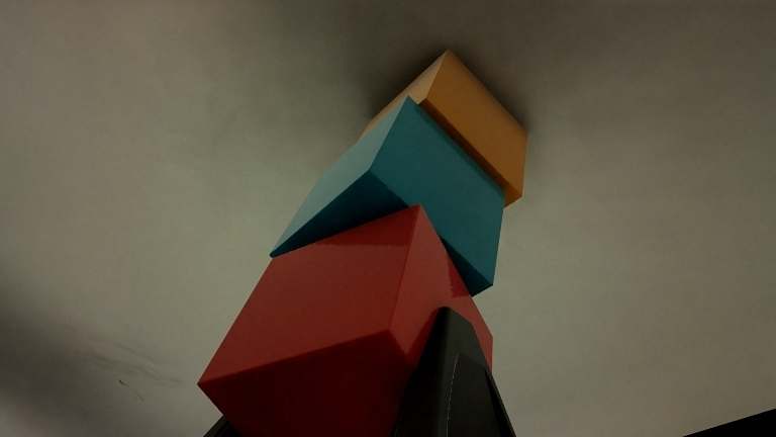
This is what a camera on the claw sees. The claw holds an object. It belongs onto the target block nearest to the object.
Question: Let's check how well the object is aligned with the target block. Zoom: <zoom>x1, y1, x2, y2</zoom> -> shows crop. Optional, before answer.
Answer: <zoom>180, 47, 570, 437</zoom>
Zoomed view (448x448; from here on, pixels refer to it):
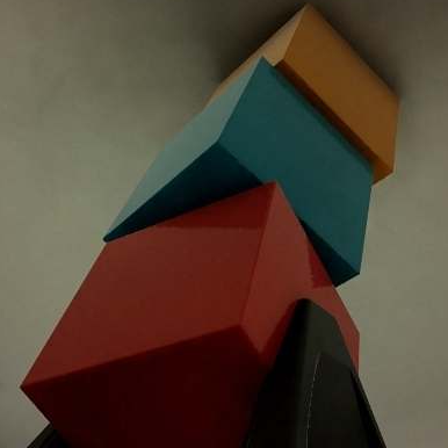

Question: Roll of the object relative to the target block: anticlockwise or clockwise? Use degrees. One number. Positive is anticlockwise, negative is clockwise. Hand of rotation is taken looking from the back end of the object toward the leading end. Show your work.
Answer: Across its leading end, its midline runs from (154, 312) to (320, 260)
Matched to the target block, that would run from (173, 331) to (302, 237)
So it's rolled about 18° clockwise
So: -18

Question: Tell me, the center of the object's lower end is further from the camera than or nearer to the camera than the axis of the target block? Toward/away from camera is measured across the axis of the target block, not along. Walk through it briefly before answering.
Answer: Leading end at (233, 287), target block at (225, 256)
Gap along the axis ≈ 4.0 mm
Pushed straight on, it lands at (238, 275)
Its miss has a component of 12.6 px further from the camera
Scale that way ≈ 3.41 px/mm
Offset = 12.6 / 3.41 = 3.7 mm
So: Further

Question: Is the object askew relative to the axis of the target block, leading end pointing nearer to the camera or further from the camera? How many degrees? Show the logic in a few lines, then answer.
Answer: If it were straight, the object would be seen about 46° from end-on
It's seen about 40° from end-on
Its back end leans 46 - 40 = 6° nearer to the camera, so its leading end points further from the camera
So: Further, 6°

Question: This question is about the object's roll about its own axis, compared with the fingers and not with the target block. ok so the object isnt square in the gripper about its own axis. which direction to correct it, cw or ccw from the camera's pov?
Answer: ccw
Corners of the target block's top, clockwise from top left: (100, 239), (217, 139), (362, 274), (231, 348)
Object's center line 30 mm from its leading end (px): (201, 399)
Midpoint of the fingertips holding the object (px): (208, 341)
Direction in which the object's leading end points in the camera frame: [0.17, -0.51, 0.84]
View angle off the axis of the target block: 44°
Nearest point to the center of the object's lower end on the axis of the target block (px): (220, 269)
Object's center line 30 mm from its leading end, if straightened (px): (190, 406)
